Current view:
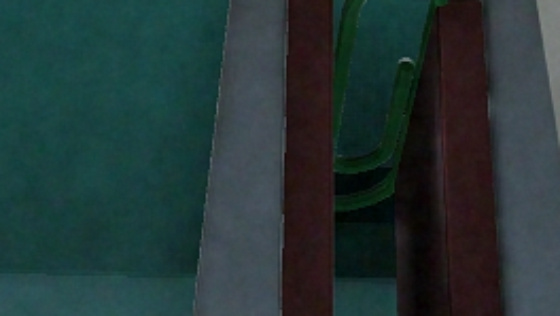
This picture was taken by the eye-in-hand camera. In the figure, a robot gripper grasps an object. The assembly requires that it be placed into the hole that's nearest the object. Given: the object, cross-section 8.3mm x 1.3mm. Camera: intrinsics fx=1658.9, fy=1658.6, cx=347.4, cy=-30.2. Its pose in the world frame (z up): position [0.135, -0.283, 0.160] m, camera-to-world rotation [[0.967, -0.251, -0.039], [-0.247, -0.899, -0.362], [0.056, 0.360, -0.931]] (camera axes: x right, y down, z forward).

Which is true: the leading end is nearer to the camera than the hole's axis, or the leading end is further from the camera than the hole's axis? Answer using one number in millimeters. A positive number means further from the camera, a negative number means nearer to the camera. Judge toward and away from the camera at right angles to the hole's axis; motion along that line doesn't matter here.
-1.7
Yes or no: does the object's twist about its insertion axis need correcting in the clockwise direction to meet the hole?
Yes
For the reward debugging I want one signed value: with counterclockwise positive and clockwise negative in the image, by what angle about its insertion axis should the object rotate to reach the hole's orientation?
-10.6°
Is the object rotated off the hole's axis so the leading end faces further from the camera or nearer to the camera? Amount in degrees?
1.4° nearer
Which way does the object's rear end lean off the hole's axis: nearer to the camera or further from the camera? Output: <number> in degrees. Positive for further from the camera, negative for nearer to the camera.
1.4
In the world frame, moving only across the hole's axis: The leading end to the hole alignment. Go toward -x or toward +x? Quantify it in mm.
0.2 mm +x
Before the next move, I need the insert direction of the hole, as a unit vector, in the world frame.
[-0.26, -0.80, -0.54]
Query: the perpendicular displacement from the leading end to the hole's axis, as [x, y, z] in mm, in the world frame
[0.2, 0.9, -1.5]
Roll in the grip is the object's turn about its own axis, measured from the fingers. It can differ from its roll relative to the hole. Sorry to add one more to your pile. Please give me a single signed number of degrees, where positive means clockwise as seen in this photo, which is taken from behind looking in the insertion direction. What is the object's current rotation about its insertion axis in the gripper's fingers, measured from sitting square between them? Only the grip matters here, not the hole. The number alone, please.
-11.2
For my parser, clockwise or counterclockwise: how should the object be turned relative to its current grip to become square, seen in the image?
clockwise
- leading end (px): (348, 206)
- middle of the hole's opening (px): (345, 193)
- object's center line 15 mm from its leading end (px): (368, 100)
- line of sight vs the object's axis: 30.1°
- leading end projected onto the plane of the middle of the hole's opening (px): (346, 213)
